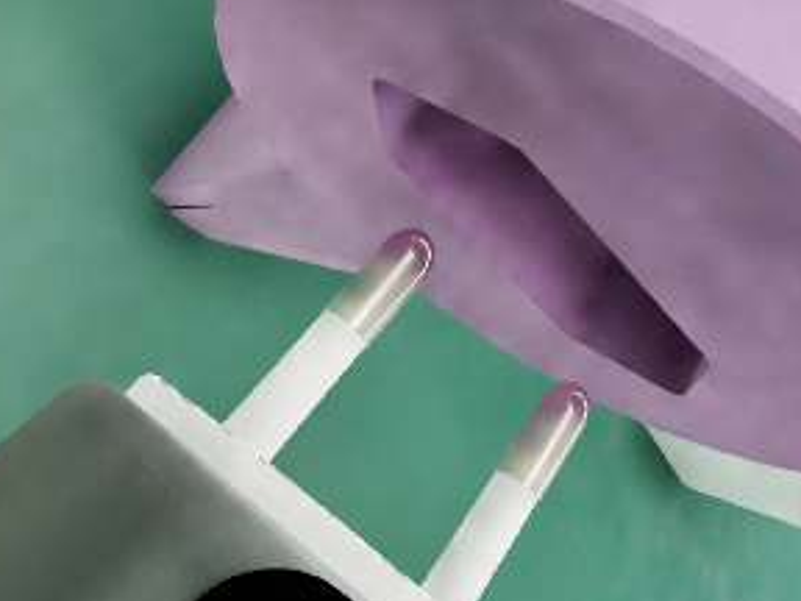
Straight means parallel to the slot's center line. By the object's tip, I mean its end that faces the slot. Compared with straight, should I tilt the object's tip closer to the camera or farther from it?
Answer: Closer to the camera.
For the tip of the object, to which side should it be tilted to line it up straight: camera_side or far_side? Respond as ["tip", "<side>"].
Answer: ["tip", "camera_side"]
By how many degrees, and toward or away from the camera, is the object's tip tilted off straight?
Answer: 2 degrees, away from the camera.
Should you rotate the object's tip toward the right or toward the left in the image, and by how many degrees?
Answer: Toward the left, 5°
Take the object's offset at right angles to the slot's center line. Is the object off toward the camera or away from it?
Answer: away
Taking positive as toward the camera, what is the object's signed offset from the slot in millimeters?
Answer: -8.5 mm
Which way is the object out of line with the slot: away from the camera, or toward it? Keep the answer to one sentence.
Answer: It is out of line away from the camera.
